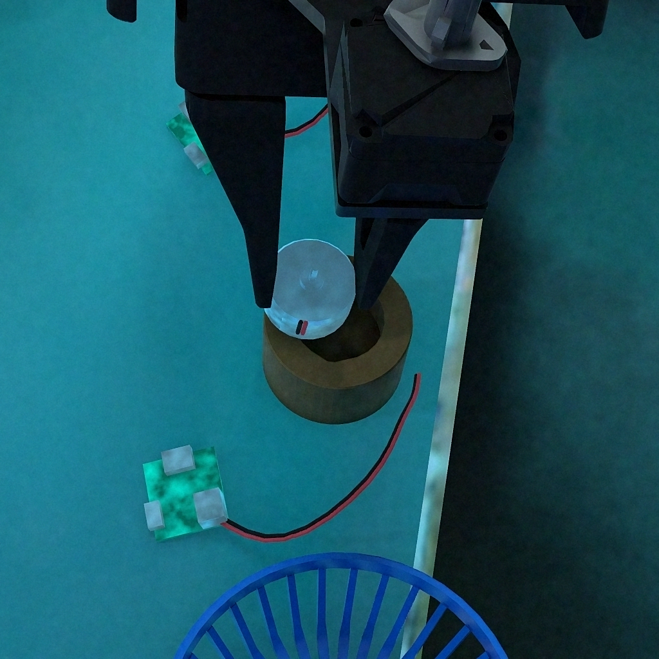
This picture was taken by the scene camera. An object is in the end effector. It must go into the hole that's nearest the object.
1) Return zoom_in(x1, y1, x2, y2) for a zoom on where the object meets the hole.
zoom_in(200, 150, 500, 450)
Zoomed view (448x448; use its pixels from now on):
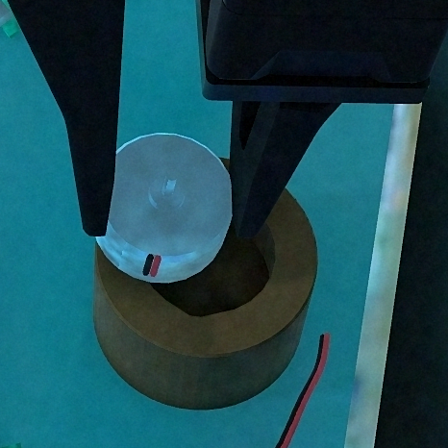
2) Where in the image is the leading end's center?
(159, 219)
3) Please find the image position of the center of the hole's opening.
(206, 253)
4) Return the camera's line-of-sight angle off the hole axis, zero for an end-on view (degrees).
26
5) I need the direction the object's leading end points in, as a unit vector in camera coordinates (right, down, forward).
[-0.12, 0.33, 0.94]
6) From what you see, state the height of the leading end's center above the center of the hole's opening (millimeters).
6
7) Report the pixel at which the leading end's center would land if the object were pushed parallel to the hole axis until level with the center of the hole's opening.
(158, 234)
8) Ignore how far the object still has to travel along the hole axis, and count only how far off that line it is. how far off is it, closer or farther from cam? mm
farther, 2 mm
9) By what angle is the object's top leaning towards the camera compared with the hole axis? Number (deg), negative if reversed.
5
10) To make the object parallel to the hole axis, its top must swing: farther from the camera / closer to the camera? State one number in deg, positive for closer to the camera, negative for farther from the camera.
-5
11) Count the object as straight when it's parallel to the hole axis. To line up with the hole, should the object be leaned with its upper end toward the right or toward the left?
Its upper end should be leaned toward the left.
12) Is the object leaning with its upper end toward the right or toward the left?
Its upper end is leaning toward the right.
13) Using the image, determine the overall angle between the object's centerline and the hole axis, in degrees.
7
